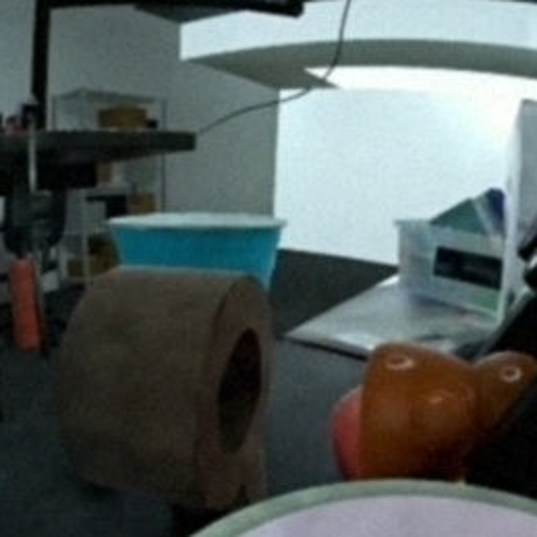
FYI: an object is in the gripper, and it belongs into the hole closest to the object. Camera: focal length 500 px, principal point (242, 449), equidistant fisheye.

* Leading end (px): (361, 416)
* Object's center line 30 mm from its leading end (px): (487, 424)
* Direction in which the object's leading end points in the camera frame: [-0.94, -0.07, 0.33]
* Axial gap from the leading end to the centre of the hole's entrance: 34.6 mm
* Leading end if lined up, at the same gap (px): (364, 413)
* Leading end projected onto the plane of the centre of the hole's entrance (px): (223, 393)
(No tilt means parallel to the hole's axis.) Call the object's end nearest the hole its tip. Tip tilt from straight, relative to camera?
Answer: 4° away from the camera.
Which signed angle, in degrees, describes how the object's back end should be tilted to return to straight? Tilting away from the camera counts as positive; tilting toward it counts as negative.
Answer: +4°
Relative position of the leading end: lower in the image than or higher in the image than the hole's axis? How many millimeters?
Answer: Lower, 0.8 mm
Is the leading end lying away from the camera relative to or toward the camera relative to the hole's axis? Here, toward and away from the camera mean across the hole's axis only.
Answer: Toward
